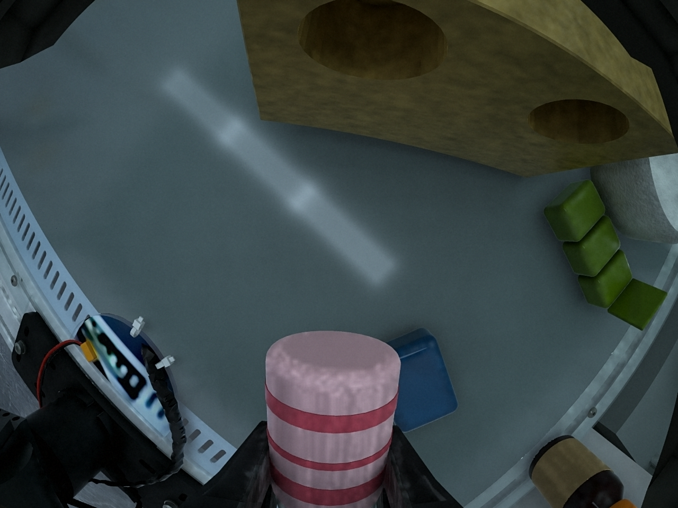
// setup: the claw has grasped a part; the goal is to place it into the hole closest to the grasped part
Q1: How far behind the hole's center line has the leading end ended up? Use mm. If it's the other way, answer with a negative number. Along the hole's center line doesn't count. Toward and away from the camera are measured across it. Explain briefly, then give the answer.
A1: Leading end at [333, 348], hole at [372, 45]
Gap along the axis ≈ 75.7 mm
Pushed straight in, it lands at [372, 45]
Its miss has a component of 0.3 px toward the viewer
Scale that way ≈ 2.07 px/mm
Offset = 0.3 / 2.07 = 0.1 mm
So: -0.1
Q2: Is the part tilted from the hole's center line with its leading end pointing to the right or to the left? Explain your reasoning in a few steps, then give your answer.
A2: Leading end at [333, 348]
50 mm back along its center line: [326, 495]
If it were straight, that would be at [313, 496]
The difference has a component of 12.9 px to the right
At about 3.38 px/mm, that's 12.9 / 3.38 = 3.8 mm
Its tail end leans asin(3.8 / 50) = 4° that way, so its leading end points to the left
So: left
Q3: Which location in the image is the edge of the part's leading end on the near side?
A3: [330, 376]
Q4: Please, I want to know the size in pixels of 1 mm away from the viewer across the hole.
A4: 2.1
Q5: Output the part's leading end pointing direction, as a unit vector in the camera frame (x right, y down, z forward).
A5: [0.05, -1.00, -0.07]
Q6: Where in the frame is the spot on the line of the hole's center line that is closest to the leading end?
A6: [333, 347]
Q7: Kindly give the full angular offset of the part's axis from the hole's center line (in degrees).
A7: 4°
